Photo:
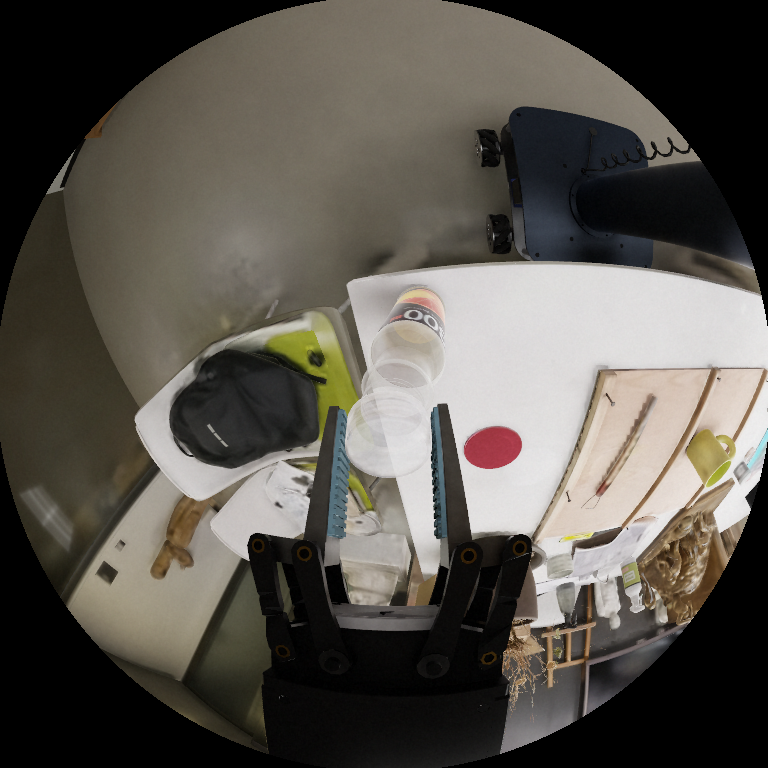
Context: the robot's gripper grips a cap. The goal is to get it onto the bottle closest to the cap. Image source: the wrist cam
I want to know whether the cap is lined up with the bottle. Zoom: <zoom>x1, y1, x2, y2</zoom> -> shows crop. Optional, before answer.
<zoom>290, 340, 440, 490</zoom>
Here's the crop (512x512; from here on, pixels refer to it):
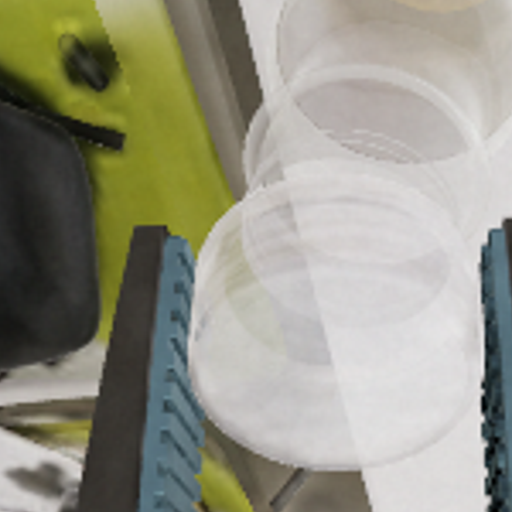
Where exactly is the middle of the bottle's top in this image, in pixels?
(348, 236)
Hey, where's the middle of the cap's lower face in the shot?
(337, 286)
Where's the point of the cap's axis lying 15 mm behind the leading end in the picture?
(336, 356)
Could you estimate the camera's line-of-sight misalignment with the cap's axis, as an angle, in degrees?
39.9°
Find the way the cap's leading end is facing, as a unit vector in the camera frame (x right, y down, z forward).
[0.02, -0.52, 0.85]
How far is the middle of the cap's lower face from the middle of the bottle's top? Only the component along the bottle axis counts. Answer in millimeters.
5.8 mm
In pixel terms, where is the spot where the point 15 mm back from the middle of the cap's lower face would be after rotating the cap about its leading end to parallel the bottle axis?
(316, 356)
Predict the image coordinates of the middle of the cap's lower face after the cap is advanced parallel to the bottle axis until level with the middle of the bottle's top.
(344, 262)
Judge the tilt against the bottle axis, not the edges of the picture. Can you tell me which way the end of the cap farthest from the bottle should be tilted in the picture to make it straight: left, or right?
Left
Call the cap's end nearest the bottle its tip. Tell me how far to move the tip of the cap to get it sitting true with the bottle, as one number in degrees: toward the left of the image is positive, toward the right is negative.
-10.2°
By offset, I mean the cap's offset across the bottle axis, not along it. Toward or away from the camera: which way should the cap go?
Toward the camera
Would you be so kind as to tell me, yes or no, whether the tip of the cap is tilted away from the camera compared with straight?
Yes
